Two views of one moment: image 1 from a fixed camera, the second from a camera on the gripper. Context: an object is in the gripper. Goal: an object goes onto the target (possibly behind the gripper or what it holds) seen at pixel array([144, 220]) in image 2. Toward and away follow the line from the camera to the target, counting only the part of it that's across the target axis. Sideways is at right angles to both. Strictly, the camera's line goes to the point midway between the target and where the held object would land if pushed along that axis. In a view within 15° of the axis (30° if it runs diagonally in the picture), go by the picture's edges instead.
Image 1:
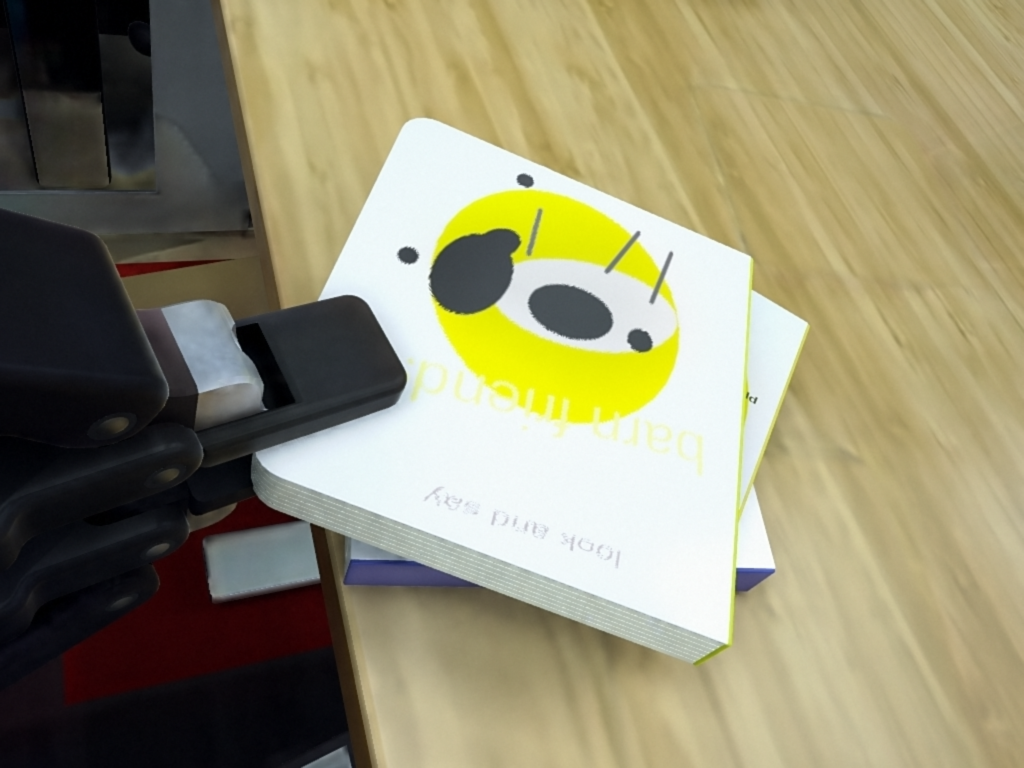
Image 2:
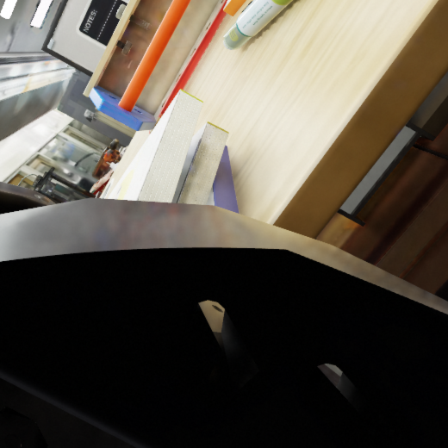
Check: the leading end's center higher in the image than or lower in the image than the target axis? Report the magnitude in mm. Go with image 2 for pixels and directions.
lower, 1.2 mm
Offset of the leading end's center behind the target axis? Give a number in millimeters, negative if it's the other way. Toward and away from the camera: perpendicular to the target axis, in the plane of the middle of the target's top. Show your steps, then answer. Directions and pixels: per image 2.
Image 2: leading end at [138, 220], target at [144, 220]
Image 1: leading end at [527, 378], target at [601, 354]
Let g be the gap along the axis, d the offset away from image 2's camera, and s the offset downward in image 2
s ≈ 1.2 mm
In image 2 it looks 2.6 mm out along the axis: 0.98 g + 0.2 d = 2.6
In image 1 it looks -12.8 mm out along the axis: 0.67 g + 0.69 d + 0.26 s = -12.8
Solving: g = 8.1 mm, d = -26.9 mm
Answer: -26.9
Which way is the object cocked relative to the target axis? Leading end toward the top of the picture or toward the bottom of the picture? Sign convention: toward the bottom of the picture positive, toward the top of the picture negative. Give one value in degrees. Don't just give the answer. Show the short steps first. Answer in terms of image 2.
Leading end at [138, 220]
10 mm back along its center line: [121, 211]
If it were straight, that would be at [121, 211]
The difference has a component of 0.3 px toward the top of the picture
At about 2.01 px/mm, that's 0.3 / 2.01 = 0.1 mm
Its back end leans asin(0.1 / 10) = 1° that way, so its leading end points toward the bottom of the picture
Answer: 1
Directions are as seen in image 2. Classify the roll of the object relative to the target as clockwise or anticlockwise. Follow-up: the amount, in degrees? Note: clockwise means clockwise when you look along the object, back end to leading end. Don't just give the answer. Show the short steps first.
Across its leading end, its midline runs from [110, 299] to [160, 162]
Matched to the target, that would run from [102, 304] to [168, 152]
So it's rolled about 15° anticlockwise
Answer: anticlockwise, 15°
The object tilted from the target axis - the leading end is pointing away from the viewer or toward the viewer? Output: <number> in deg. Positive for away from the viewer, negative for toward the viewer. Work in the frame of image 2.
-1
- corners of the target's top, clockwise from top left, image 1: [529, 153], [813, 323], [701, 632], [321, 395]
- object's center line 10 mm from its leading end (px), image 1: [543, 352]
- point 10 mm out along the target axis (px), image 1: [617, 330]
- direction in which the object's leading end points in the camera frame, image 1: [-0.31, 0.53, 0.79]
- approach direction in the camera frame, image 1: [-0.29, 0.54, 0.79]
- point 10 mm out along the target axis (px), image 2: [129, 212]
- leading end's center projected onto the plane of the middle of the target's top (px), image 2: [153, 227]
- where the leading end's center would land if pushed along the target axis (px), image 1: [516, 398]
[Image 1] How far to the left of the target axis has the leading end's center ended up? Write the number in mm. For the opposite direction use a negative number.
11.5
